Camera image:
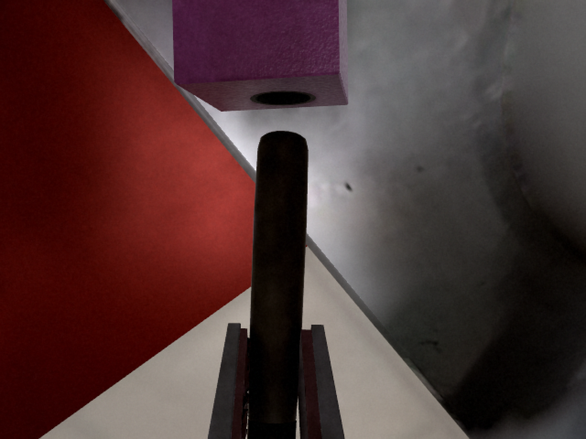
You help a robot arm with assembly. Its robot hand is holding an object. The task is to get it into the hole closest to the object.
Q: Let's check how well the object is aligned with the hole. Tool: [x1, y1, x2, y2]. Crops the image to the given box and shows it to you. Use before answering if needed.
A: [170, 40, 430, 300]
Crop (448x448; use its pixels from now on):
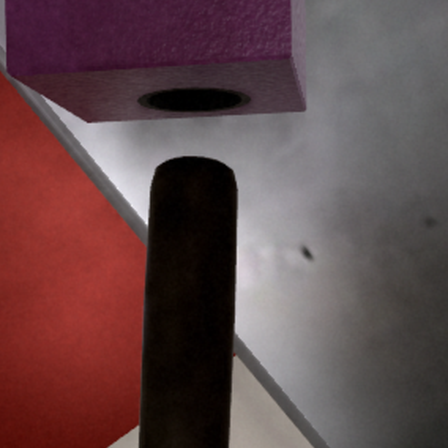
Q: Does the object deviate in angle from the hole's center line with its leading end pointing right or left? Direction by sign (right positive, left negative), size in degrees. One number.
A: +3
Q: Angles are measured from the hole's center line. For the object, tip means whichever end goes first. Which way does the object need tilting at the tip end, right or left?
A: Left
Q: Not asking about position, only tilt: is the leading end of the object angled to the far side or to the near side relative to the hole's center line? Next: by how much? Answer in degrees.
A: Far side, 11°
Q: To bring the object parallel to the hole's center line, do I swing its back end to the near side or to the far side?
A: Far side
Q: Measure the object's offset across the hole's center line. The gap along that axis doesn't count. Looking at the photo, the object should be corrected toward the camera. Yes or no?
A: Yes
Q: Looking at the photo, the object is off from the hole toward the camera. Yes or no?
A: No
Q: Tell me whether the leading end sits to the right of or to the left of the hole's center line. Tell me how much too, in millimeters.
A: Left, 0.1 mm
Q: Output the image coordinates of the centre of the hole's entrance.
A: (194, 100)
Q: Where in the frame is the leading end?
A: (194, 167)
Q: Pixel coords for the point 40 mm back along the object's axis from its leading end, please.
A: (186, 386)
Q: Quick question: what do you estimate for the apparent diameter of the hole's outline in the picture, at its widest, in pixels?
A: 96 px
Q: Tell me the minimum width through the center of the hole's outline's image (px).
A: 21 px
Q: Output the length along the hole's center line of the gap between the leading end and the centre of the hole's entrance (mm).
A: 11.4 mm
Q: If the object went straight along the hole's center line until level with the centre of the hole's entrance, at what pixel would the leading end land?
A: (193, 104)
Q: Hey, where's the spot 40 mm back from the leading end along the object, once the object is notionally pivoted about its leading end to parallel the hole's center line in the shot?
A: (199, 385)
